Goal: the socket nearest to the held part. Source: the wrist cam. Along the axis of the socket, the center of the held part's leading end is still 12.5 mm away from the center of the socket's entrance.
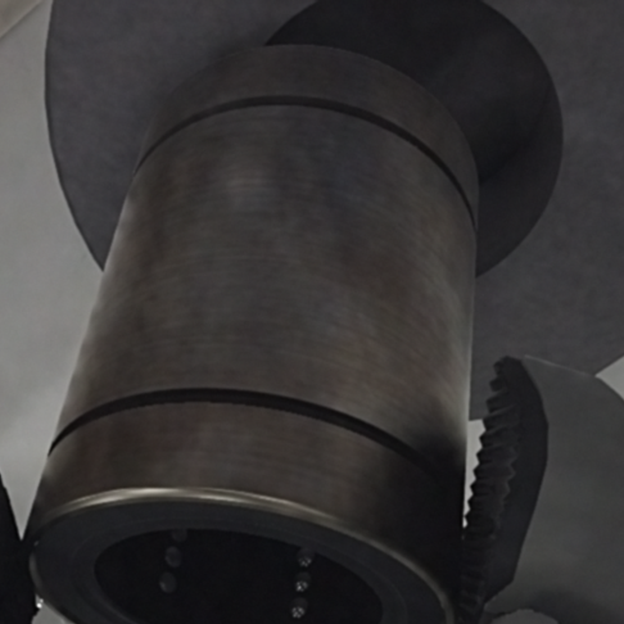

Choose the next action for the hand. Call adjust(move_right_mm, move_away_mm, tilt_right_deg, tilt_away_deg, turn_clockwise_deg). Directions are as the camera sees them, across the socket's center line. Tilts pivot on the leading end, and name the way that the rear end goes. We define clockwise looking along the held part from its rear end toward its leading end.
adjust(12.1, -1.9, -1, -15, 0)
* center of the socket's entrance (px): (391, 158)
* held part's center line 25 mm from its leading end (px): (285, 318)
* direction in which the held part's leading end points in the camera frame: [0.14, -0.85, 0.50]
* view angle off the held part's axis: 42.6°
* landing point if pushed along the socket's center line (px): (315, 157)
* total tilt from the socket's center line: 14.6°
